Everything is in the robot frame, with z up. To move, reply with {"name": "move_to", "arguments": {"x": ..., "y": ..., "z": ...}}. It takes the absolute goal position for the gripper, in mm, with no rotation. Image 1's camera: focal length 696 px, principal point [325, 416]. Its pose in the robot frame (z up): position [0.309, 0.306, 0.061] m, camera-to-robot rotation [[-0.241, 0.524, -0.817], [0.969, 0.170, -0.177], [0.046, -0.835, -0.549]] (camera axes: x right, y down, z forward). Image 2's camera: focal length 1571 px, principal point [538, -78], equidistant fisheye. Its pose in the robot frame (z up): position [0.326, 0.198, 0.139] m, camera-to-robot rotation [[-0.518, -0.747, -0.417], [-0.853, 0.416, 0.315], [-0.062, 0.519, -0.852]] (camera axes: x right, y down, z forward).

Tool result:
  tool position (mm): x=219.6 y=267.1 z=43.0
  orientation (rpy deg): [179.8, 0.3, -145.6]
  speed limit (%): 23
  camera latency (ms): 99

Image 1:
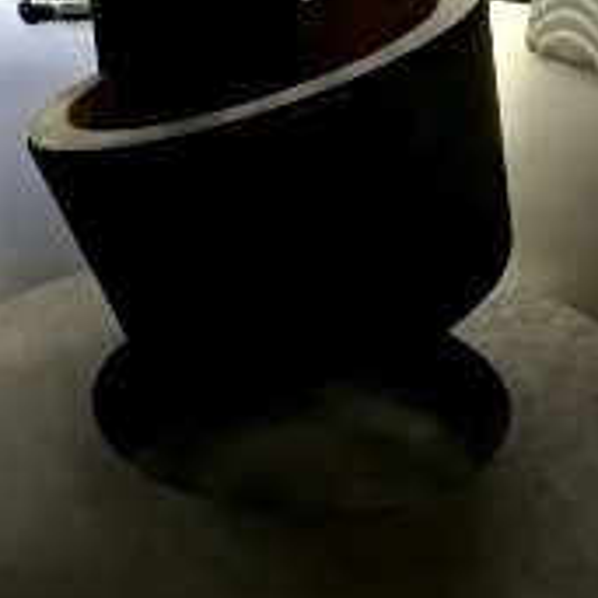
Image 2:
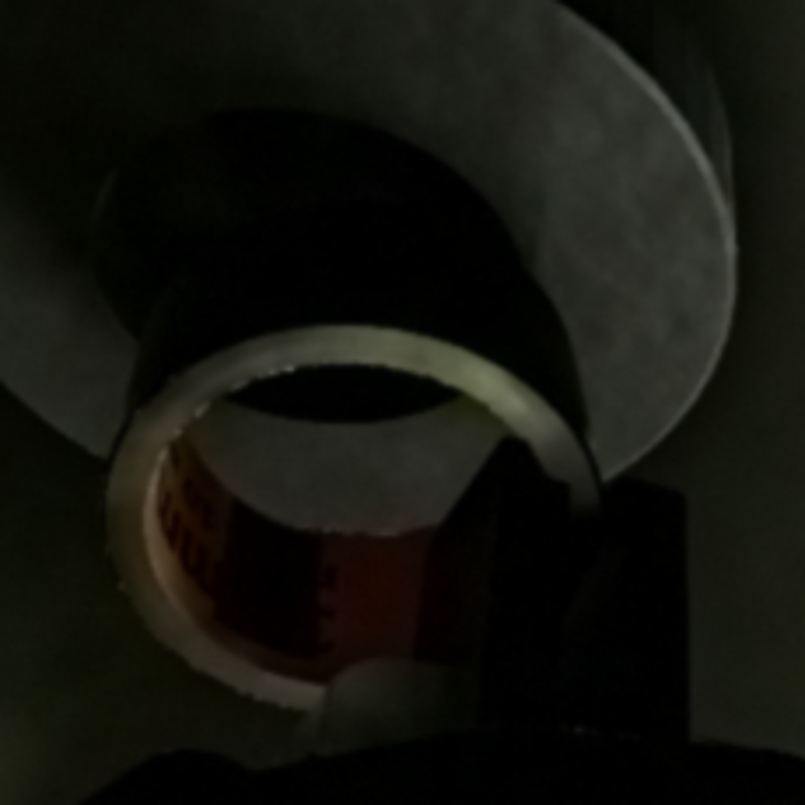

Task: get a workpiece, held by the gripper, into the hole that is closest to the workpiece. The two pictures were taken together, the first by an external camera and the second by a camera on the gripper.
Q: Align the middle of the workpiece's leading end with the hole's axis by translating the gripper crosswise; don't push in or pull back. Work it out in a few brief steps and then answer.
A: Now at x=219.6 y=267.1 z=43.0
Move by x=9.7 y=1.8 z=0.0
x: 219.6 + 9.7 = 229.3
y: 267.1 + 1.8 = 268.9
z: 43.0 + 0.0 = 43.0
Final answer: {"name": "move_to", "arguments": {"x": 229.3, "y": 268.9, "z": 43.0}}
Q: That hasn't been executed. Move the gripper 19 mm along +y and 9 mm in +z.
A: {"name": "move_to", "arguments": {"x": 219.6, "y": 286.1, "z": 52.0}}
